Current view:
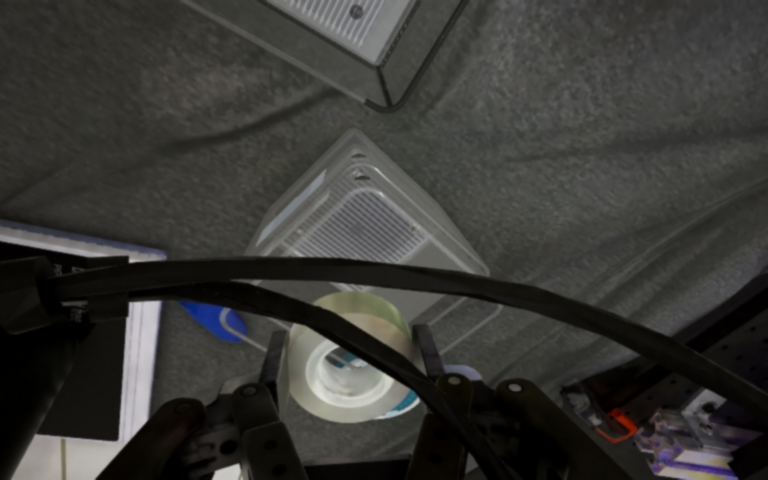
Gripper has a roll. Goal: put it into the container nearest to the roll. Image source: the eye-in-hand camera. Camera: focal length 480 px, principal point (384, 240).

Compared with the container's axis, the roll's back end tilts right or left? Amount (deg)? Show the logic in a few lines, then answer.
Leading end at (350, 345)
10 mm back along its center line: (351, 358)
If it were straight, that would be at (351, 362)
The difference has a component of 0.0 px left
At about 2.38 px/mm, that's 0.0 / 2.38 = 0.0 mm
Its back end leans asin(0.0 / 10) = 0° that way
So: 0°

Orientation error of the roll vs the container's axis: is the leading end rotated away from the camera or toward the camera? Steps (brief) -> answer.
If it were straight, the roll would be seen about 46° from end-on
It's seen about 35° from end-on
Its back end leans 46 - 35 = 11° toward the camera, so its leading end points away from the camera
So: Away
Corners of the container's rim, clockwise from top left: (217, 322), (365, 184), (505, 306), (365, 405)
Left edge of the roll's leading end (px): (288, 350)
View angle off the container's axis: 43°
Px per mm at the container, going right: 2.1
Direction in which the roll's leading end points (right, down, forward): [-0.09, -0.38, 0.92]
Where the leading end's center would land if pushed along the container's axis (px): (348, 316)
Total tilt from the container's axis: 12°
